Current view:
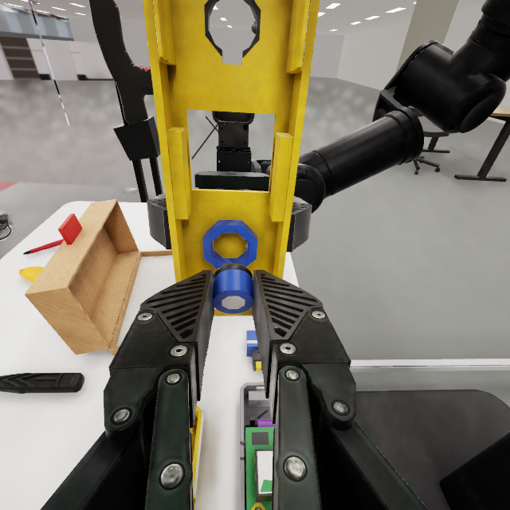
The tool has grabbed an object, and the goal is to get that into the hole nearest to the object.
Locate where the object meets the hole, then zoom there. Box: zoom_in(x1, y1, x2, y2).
zoom_in(160, 200, 290, 330)
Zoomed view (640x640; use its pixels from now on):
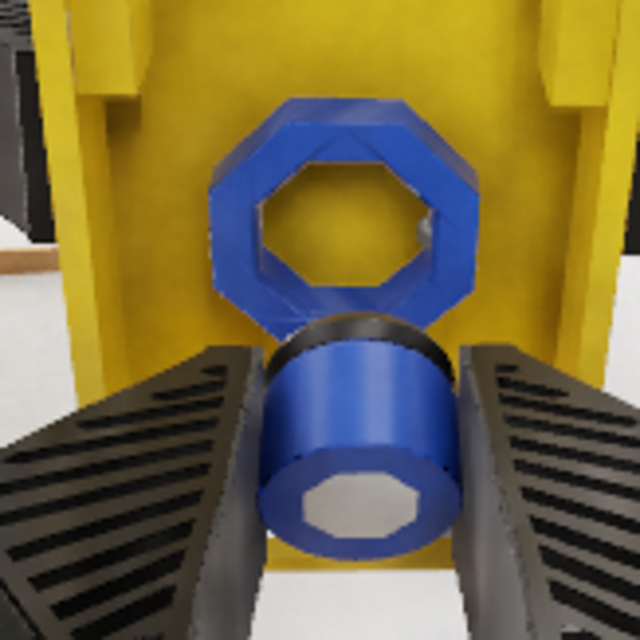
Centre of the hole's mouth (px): [344, 244]
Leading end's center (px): [359, 366]
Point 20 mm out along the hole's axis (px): [343, 325]
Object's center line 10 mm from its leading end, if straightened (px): [359, 418]
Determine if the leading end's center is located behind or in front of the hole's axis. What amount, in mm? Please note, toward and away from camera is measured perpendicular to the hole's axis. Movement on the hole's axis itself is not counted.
0.7 mm in front
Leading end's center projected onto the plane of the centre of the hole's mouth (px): [358, 240]
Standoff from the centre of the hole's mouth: 29.5 mm
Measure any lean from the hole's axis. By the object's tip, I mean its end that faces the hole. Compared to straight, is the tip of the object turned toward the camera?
Yes
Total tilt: 14.7°
